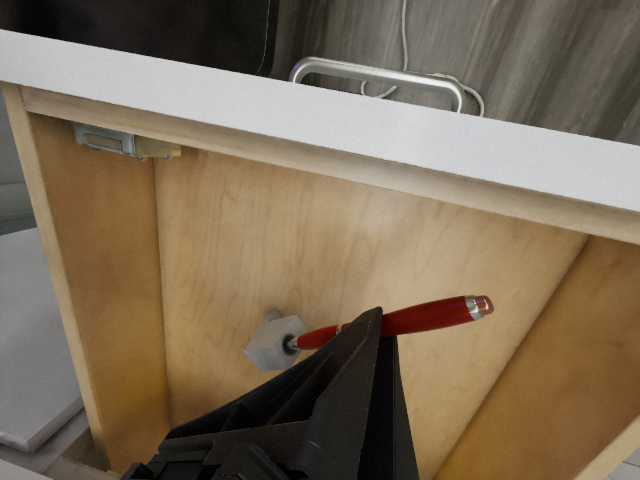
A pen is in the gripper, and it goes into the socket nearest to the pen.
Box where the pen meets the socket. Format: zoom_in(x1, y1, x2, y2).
zoom_in(250, 290, 350, 390)
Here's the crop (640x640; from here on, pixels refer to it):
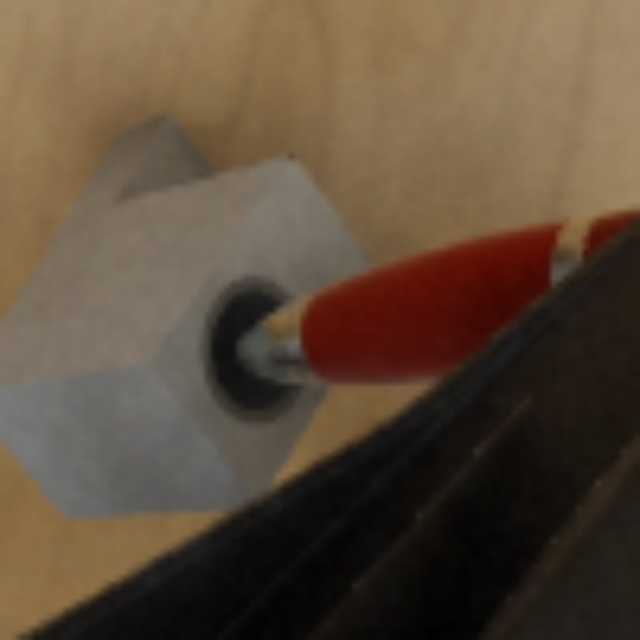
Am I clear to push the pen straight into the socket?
Not yet. Shift the pen 0.0044 m to the far side. Then push it straight in.
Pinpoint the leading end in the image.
(248, 353)
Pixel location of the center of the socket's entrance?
(256, 349)
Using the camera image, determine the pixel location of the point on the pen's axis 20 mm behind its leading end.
(363, 330)
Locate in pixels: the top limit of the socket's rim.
(251, 289)
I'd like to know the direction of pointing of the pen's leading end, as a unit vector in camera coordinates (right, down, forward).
[-0.71, 0.38, 0.59]
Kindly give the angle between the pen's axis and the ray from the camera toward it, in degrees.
39
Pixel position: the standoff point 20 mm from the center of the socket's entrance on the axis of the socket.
(368, 332)
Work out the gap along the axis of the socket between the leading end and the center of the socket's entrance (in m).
0.0039
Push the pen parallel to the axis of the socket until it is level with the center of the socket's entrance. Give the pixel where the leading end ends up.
(227, 356)
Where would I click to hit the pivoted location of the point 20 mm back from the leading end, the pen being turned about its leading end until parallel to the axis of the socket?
(363, 335)
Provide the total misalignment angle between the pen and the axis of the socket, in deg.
2
